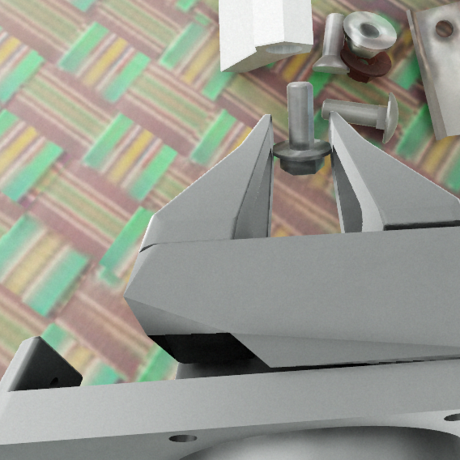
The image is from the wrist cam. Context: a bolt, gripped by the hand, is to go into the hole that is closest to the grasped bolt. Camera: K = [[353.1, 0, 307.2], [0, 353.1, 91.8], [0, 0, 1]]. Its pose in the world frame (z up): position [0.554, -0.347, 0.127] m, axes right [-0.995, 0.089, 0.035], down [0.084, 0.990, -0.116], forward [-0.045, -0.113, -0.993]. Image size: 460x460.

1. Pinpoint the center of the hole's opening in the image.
[284, 49]

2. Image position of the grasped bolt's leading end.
[299, 82]

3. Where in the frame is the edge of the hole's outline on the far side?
[284, 53]

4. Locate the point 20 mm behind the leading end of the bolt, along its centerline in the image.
[301, 131]

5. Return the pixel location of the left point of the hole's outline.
[265, 50]

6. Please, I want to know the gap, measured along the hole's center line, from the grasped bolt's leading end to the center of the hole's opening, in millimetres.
12.7 mm

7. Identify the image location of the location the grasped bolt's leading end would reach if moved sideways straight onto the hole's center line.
[285, 81]

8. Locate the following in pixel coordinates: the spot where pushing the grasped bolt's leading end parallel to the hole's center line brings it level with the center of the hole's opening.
[297, 51]

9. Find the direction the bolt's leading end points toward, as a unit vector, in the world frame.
[-0.05, -0.96, 0.26]

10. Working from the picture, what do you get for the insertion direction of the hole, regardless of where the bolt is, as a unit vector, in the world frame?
[-0.03, -1.00, 0.00]

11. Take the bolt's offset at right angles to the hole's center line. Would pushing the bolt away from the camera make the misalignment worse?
Yes

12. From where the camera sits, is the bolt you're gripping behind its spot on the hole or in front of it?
Behind

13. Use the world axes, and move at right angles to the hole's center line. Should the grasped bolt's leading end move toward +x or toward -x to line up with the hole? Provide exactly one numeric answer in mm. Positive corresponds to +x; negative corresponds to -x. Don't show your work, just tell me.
5.5

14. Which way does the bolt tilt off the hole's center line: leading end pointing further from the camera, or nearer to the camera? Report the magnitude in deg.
Nearer, 15 deg

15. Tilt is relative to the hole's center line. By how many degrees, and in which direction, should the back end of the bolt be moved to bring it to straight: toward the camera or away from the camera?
15°, toward the camera

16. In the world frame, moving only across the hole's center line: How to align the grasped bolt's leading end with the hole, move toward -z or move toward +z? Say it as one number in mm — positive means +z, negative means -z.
4.7

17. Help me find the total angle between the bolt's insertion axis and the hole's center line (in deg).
15 deg
